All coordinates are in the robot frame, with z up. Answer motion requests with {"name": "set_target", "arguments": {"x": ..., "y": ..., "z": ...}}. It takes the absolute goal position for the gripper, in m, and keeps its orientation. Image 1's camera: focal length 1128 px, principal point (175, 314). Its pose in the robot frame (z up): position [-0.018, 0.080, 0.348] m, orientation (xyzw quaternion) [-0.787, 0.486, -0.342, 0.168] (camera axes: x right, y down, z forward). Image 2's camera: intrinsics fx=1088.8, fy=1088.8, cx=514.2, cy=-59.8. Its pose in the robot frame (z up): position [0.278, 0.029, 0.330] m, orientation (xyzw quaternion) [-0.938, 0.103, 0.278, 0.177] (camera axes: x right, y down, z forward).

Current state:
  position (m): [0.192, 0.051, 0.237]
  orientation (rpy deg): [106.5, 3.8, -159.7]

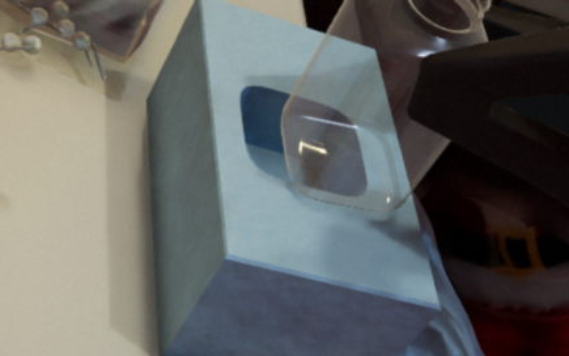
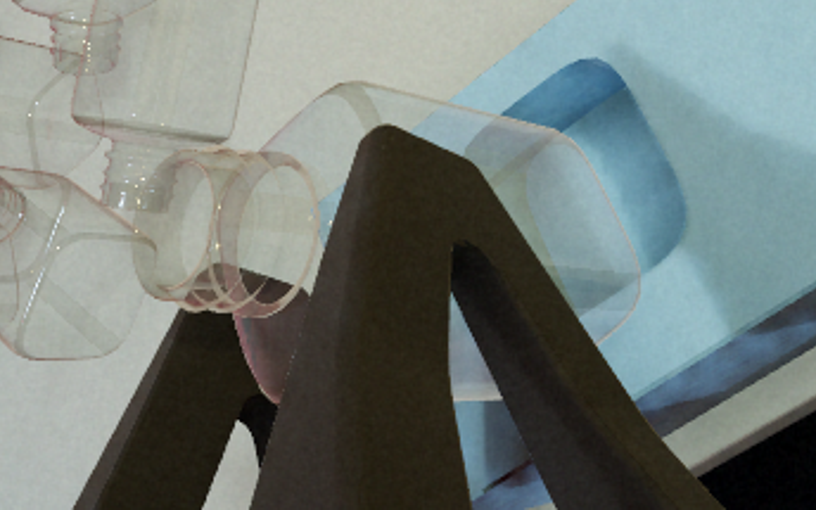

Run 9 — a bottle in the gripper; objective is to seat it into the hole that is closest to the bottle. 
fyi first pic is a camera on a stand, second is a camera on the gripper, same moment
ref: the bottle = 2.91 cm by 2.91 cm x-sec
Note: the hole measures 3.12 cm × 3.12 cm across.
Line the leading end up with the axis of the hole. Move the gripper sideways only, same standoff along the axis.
{"name": "set_target", "arguments": {"x": 0.196, "y": 0.060, "z": 0.237}}

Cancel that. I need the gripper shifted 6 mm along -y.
{"name": "set_target", "arguments": {"x": 0.192, "y": 0.045, "z": 0.237}}

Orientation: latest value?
[106.5, 3.8, -159.7]
